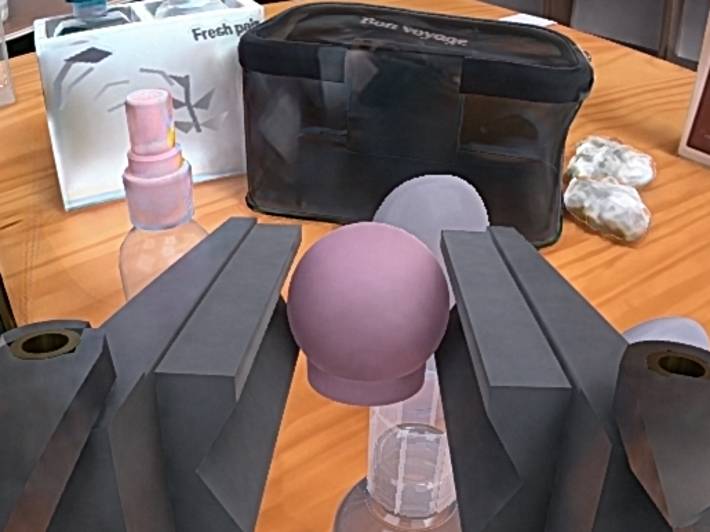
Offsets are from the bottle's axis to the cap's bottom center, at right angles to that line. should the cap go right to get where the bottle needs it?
yes

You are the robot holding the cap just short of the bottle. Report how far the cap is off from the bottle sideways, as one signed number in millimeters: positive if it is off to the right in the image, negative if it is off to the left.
-10 mm

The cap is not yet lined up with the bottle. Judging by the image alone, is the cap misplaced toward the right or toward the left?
Toward the left

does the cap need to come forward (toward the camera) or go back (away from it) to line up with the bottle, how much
back, 1 mm

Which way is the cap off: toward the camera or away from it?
Toward the camera, 1 mm.

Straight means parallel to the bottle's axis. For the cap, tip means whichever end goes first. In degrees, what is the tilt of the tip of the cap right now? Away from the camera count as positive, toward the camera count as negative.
-13°
